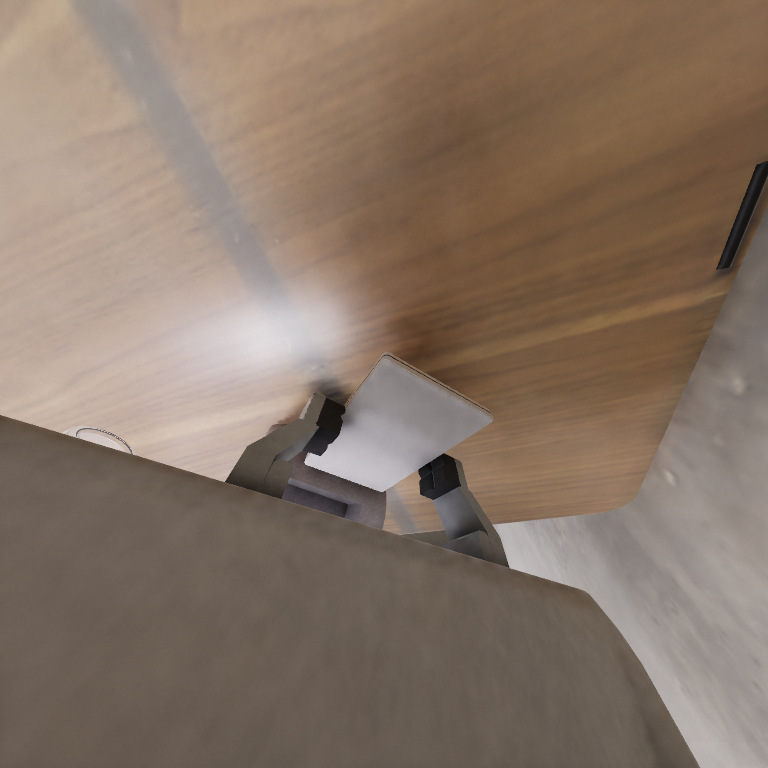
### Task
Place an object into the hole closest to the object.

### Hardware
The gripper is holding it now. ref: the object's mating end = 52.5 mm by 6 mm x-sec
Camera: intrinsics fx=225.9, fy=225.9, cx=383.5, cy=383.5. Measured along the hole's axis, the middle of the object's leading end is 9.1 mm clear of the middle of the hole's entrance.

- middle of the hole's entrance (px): [314, 498]
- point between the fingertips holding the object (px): [386, 433]
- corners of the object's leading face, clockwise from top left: [306, 454], [380, 484], [380, 493], [303, 464]
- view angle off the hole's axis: 11 degrees
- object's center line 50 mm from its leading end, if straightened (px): [381, 459]
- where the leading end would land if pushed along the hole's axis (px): [340, 476]

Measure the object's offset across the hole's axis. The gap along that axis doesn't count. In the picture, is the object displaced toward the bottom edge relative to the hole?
No

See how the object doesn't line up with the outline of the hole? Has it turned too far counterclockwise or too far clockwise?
counterclockwise

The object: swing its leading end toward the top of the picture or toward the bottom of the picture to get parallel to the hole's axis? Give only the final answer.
up

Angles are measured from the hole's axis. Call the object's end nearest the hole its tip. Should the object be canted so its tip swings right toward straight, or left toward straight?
Right

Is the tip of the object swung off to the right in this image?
No.
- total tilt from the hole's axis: 20 degrees
